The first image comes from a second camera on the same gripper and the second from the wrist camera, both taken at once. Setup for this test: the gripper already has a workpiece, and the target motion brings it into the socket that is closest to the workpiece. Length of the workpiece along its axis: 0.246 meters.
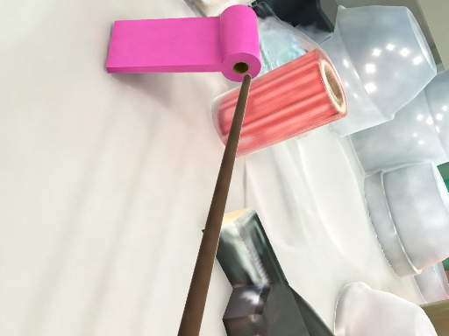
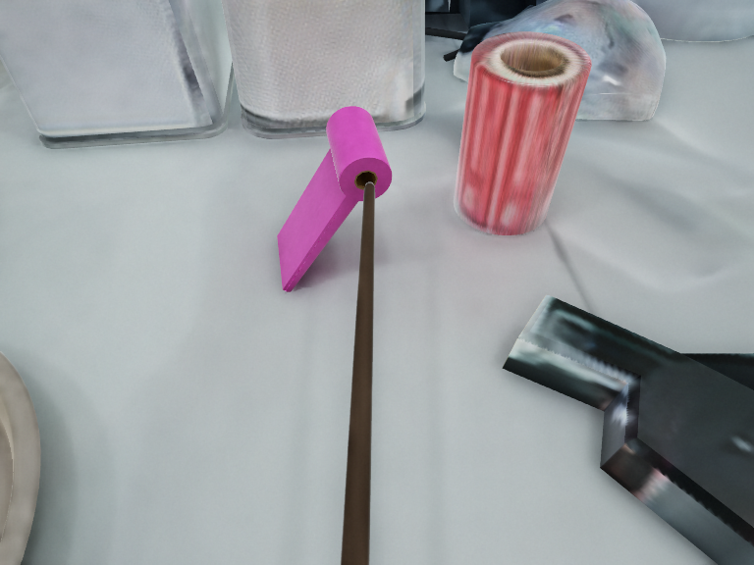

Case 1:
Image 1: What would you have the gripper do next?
Swing the workpiece's rear end 11 deg to the right and 8 deg further from the camera, pivoting on its leading end. Move the workpiece 3.4 mm to the left and 1.8 mm further from the camera. Then guide it straight in.
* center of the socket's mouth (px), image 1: (240, 67)
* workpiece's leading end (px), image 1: (247, 76)
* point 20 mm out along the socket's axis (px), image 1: (242, 96)
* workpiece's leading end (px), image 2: (369, 185)
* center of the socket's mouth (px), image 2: (365, 180)
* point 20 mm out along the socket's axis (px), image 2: (375, 212)
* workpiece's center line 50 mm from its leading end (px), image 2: (365, 292)
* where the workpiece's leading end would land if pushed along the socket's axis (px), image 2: (365, 172)
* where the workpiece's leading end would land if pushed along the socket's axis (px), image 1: (247, 64)
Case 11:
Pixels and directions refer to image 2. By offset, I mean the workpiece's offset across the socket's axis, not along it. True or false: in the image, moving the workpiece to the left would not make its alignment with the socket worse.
True
